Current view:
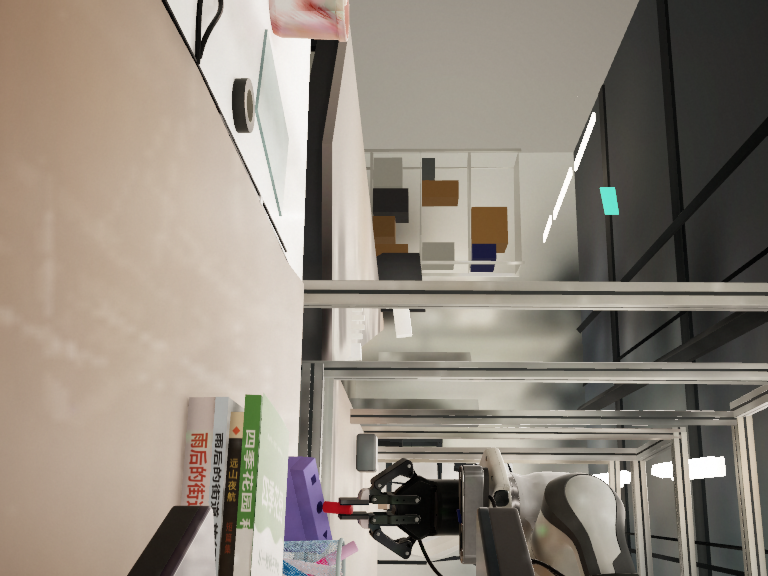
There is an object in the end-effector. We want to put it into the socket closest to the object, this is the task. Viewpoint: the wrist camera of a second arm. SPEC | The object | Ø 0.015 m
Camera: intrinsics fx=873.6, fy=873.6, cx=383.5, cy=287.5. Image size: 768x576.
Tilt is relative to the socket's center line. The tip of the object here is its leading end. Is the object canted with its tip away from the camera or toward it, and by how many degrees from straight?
Tip toward the camera, 7°

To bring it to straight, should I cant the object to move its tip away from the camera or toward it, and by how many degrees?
Tip away from the camera, 7°
